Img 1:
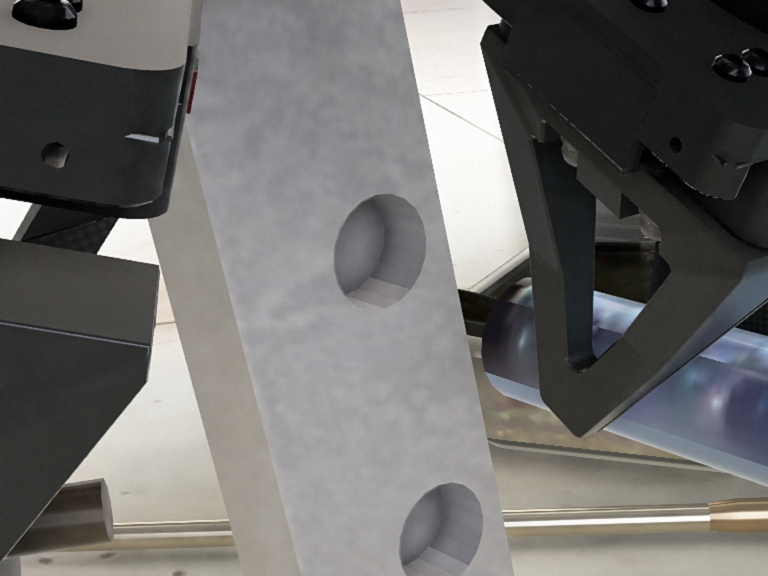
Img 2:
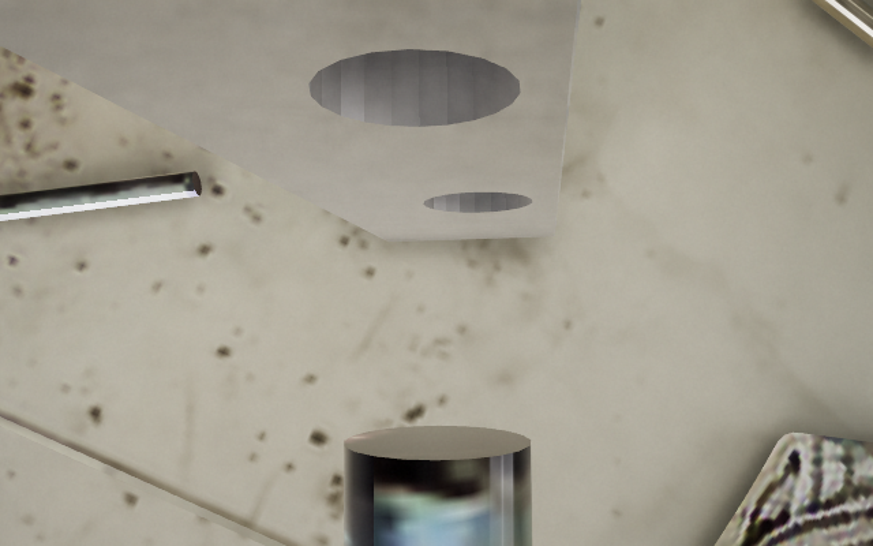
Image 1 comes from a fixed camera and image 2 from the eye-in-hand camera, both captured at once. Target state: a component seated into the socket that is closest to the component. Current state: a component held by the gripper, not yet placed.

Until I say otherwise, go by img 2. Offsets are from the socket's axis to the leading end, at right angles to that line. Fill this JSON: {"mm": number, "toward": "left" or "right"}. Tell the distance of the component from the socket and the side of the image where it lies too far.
{"mm": 2.6, "toward": "right"}

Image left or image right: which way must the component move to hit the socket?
Image left

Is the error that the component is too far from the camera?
Yes

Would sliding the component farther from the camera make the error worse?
Yes
